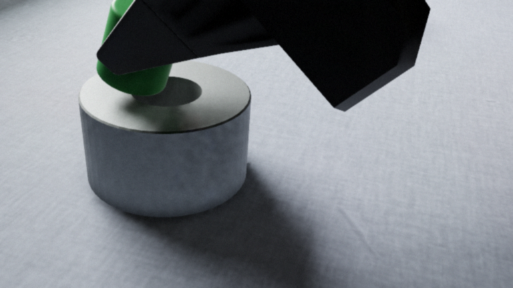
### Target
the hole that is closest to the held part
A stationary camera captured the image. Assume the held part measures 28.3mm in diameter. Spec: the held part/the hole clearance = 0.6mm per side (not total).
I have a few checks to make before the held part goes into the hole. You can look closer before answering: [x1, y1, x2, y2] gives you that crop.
[30, 0, 240, 210]
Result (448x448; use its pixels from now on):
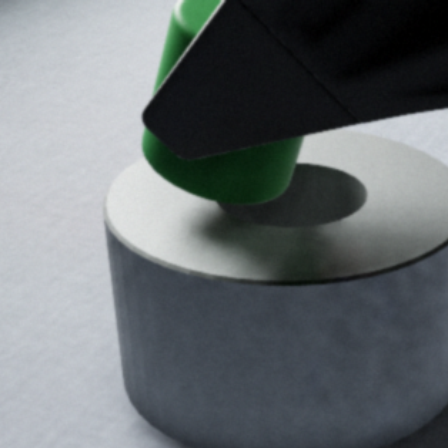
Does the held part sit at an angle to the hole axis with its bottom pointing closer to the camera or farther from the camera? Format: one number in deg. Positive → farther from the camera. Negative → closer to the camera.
7
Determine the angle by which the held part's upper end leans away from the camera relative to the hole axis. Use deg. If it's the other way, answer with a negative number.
-7
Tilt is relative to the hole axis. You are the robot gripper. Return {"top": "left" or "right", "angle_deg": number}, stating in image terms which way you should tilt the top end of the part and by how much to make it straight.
{"top": "left", "angle_deg": 16}
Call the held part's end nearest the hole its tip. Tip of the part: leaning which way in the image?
Left
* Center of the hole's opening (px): [292, 193]
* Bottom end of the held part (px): [216, 164]
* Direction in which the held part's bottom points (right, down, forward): [-0.36, 0.76, 0.53]
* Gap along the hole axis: 6.5 mm
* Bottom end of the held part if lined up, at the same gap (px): [291, 163]
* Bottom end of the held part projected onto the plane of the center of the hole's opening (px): [218, 194]
